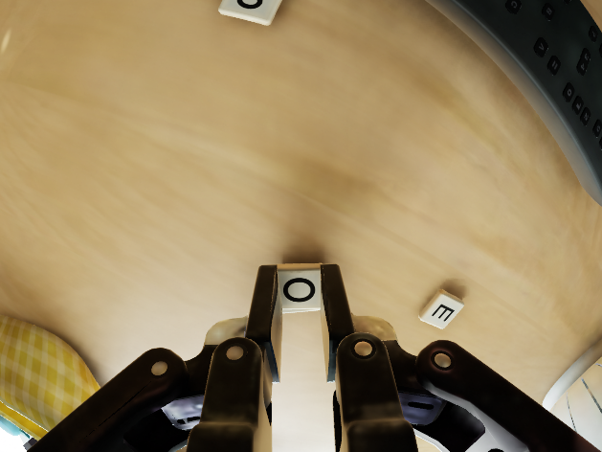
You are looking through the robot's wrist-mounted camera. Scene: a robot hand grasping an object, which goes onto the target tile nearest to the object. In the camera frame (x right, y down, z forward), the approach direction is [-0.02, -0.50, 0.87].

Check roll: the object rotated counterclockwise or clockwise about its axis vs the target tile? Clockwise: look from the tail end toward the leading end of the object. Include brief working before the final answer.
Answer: Across its leading end, its midline runs from (274, 284) to (324, 283)
Matched to the target tile, that would run from (274, 286) to (324, 281)
So it's rolled about 5° clockwise
=> clockwise
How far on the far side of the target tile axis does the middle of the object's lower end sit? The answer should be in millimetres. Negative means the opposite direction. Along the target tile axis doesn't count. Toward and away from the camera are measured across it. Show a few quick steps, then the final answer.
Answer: Leading end at (299, 284), target tile at (299, 295)
Gap along the axis ≈ 4.3 mm
Pushed straight on, it lands at (299, 278)
Its miss has a component of 17.4 px towards the camera
Scale that way ≈ 2.06 px/mm
Offset = 17.4 / 2.06 = 8.4 mm
=> -8.4
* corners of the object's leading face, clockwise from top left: (273, 262), (324, 262), (323, 303), (275, 304)
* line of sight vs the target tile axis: 37°
